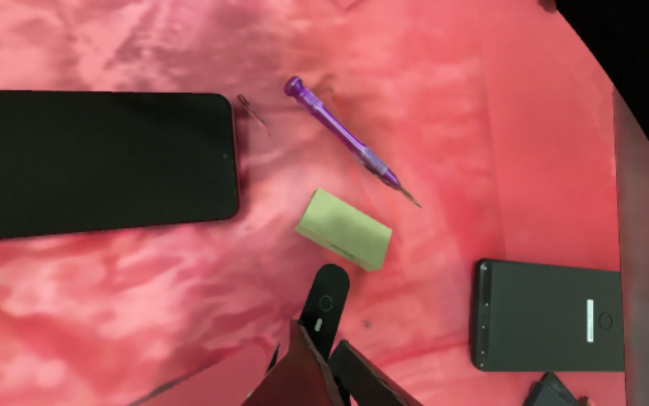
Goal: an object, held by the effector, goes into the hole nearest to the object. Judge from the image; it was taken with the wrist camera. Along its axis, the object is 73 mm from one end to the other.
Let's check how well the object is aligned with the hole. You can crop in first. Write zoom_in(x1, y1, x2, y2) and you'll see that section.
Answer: zoom_in(290, 190, 450, 350)
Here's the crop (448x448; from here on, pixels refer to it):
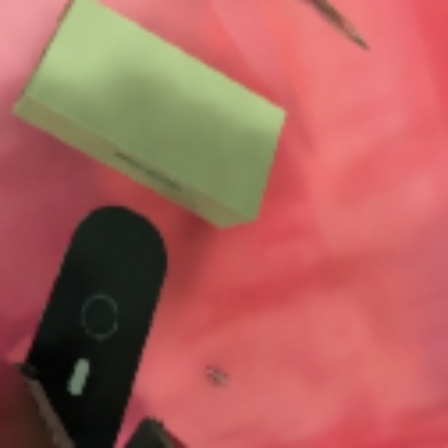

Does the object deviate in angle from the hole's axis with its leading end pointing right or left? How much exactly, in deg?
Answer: 2° left

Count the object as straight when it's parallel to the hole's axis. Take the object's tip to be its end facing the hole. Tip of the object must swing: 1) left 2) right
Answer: 2

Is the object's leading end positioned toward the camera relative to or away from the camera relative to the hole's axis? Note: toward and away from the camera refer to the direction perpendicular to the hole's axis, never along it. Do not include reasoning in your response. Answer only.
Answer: toward

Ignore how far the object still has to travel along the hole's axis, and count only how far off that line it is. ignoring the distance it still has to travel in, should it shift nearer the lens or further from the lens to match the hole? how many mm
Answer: further from the lens, 9.0 mm

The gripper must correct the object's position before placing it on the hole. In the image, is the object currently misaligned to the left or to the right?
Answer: To the left

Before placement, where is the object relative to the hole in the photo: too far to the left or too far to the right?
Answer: It's too far to the left.
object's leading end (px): (133, 211)
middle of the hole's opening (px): (156, 175)
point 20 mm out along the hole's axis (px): (118, 276)
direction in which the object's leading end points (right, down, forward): [0.34, -0.81, 0.48]
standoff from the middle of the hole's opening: 10.9 mm
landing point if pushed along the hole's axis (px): (154, 156)
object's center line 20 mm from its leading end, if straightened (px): (88, 328)
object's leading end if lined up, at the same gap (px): (136, 228)
